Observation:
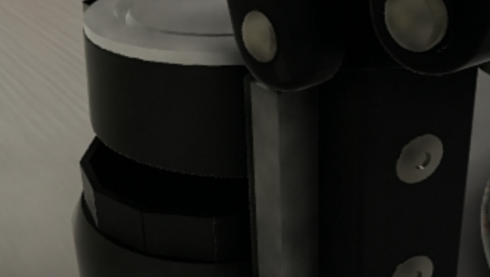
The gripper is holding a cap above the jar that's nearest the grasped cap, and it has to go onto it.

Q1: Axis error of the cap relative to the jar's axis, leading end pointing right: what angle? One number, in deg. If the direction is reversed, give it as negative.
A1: -2.6
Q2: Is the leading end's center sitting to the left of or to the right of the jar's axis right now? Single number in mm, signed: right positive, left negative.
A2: 4.9
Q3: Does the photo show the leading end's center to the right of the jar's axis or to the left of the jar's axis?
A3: Right
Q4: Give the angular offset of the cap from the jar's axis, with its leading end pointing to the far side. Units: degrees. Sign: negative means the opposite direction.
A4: -1.4
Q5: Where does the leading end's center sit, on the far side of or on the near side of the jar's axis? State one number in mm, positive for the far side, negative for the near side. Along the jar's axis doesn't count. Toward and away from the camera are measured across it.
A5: 2.8
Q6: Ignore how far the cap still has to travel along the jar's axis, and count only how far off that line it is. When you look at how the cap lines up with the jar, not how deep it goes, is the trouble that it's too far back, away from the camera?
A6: Yes
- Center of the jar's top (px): x=199, y=152
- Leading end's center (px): x=232, y=110
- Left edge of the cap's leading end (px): x=91, y=113
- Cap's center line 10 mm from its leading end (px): x=232, y=46
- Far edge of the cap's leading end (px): x=226, y=62
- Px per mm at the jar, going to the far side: 3.2
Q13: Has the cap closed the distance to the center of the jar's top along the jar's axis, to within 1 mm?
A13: No
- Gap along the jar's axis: 5.3 mm
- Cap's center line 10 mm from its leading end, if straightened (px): x=229, y=47
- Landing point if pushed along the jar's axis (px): x=233, y=142
